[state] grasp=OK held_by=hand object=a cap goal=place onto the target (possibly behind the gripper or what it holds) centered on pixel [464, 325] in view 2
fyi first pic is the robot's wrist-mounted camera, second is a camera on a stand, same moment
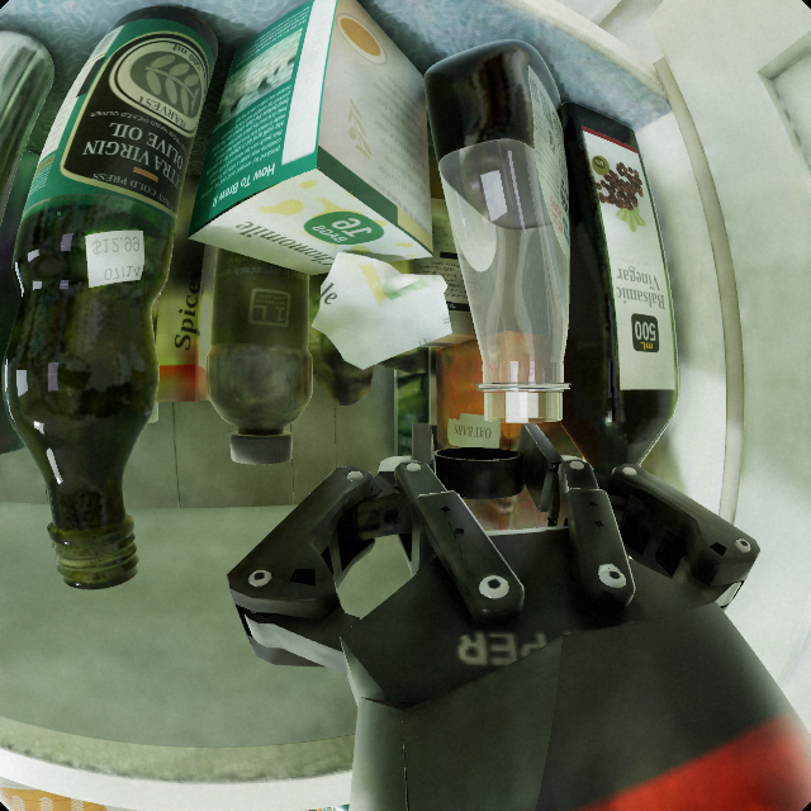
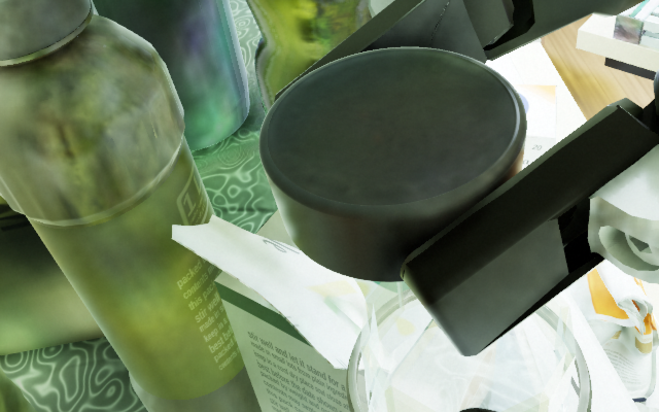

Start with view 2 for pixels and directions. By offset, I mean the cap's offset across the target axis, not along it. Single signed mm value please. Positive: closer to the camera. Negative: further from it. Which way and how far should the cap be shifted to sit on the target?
17
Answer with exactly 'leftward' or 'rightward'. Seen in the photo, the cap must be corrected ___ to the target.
rightward
